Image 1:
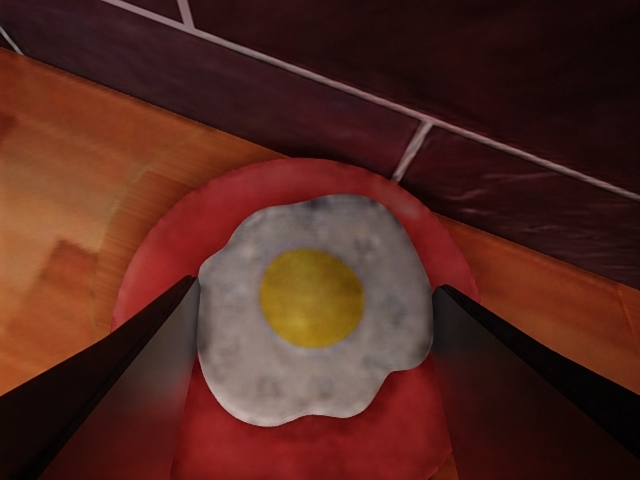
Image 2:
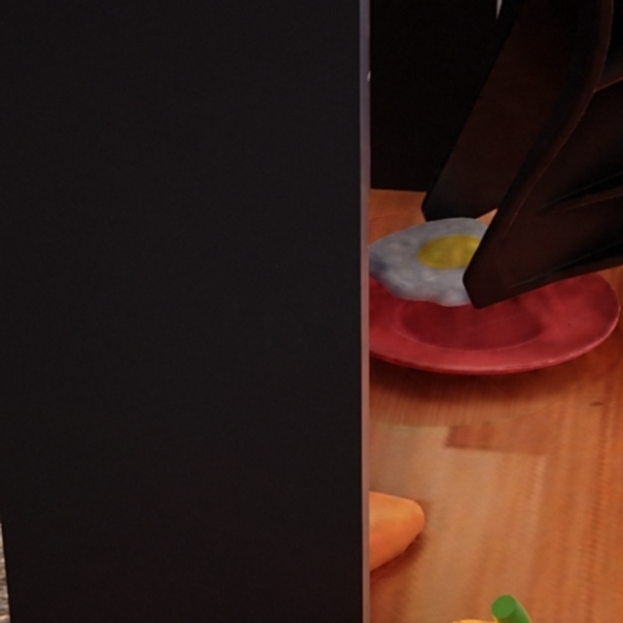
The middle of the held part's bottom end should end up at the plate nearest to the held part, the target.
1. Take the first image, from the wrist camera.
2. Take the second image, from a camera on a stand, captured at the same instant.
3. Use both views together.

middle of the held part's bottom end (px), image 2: (453, 269)
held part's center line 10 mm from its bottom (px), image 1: (315, 293)
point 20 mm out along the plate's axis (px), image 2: (471, 242)
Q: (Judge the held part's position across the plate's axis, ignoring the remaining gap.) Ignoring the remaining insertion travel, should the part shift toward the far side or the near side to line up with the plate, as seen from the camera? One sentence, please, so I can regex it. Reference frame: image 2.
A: It should shift toward the far side.
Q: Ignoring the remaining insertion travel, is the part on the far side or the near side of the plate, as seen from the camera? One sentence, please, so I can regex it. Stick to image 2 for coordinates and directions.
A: It is on the near side.
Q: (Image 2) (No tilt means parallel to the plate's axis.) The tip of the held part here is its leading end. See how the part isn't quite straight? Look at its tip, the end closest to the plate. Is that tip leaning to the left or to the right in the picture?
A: Right
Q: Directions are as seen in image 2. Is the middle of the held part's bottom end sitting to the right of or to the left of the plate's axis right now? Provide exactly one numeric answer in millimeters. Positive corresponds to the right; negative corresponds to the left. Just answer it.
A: -5.4
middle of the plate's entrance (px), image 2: (470, 298)
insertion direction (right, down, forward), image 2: [0.02, 0.89, 0.45]
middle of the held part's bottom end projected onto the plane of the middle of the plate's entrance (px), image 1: (310, 308)
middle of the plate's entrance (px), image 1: (307, 329)
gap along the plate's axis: 10.5 mm
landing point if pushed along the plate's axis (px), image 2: (453, 299)
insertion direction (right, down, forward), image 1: [-0.07, 0.26, 0.96]
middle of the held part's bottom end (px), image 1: (312, 303)
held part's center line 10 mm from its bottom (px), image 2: (451, 241)
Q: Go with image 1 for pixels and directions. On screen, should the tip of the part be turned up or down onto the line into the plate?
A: up
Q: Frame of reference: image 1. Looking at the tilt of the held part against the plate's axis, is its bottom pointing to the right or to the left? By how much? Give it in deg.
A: left, 1°
